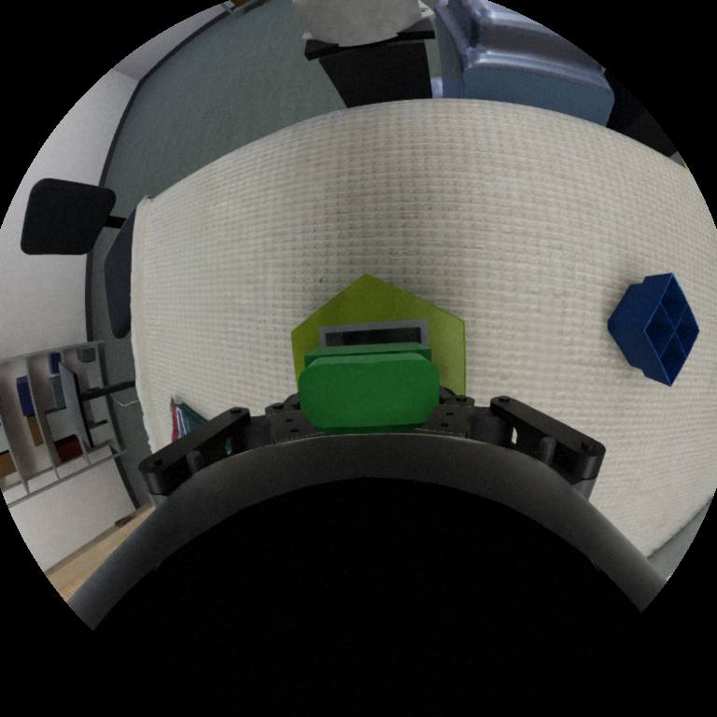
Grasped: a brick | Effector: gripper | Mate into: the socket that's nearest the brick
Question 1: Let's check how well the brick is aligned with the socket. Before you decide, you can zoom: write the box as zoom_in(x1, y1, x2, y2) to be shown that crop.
zoom_in(260, 240, 500, 480)
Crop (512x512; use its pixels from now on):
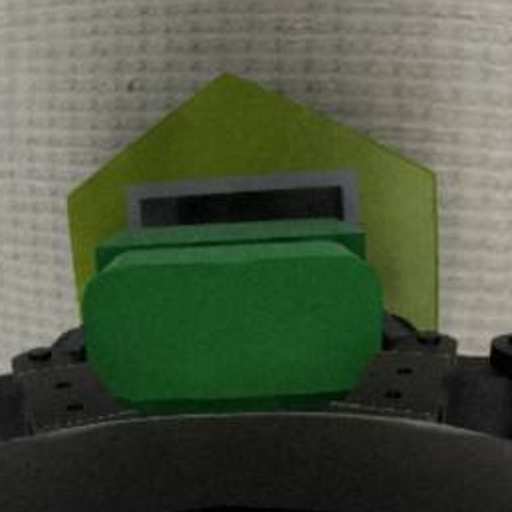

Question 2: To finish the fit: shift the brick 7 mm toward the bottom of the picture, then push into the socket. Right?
No. That move goes the wrong way. Swing the brick's rear end 15° to the left, pivoting on its leading end. Shift the brick 7 mm toward the top of the picture. Then guide it straight in.
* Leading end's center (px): (233, 326)
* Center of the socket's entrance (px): (243, 295)
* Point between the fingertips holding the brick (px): (234, 342)
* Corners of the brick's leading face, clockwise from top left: (122, 228), (334, 217), (335, 413), (140, 422)
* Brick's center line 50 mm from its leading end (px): (236, 392)
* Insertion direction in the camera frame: [0.29, -0.16, 0.94]
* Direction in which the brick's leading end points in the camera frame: [0.03, -0.16, 0.99]
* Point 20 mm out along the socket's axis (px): (226, 312)
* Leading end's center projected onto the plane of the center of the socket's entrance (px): (242, 317)
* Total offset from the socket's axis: 7 mm
